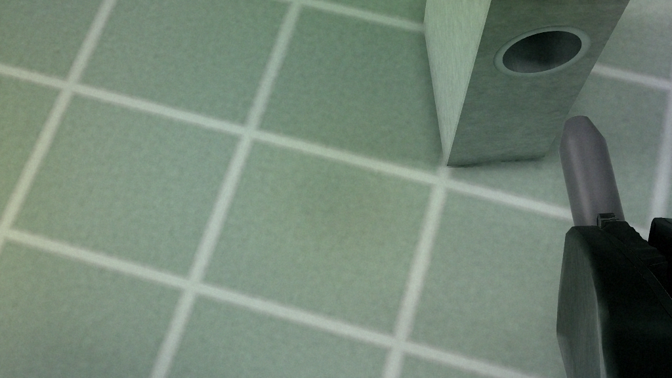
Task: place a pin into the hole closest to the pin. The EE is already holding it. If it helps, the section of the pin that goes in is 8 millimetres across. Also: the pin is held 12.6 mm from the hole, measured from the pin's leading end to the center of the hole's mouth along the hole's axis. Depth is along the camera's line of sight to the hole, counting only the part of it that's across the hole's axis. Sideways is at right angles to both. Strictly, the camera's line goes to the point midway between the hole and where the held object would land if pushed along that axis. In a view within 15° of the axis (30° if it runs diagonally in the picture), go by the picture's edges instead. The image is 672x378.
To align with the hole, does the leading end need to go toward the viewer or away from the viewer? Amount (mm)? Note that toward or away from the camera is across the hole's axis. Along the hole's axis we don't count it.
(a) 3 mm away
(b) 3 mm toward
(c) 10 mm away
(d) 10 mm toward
b
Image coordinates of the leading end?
(576, 120)
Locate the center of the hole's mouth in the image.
(541, 52)
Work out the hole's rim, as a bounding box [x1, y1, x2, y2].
[502, 30, 581, 73]
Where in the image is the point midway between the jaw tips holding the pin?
(614, 270)
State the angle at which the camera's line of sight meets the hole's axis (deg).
61.0°
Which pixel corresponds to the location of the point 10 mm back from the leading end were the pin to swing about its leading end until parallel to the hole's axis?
(588, 172)
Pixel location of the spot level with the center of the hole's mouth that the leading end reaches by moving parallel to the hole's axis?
(561, 57)
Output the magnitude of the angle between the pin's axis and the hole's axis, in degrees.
0.7°
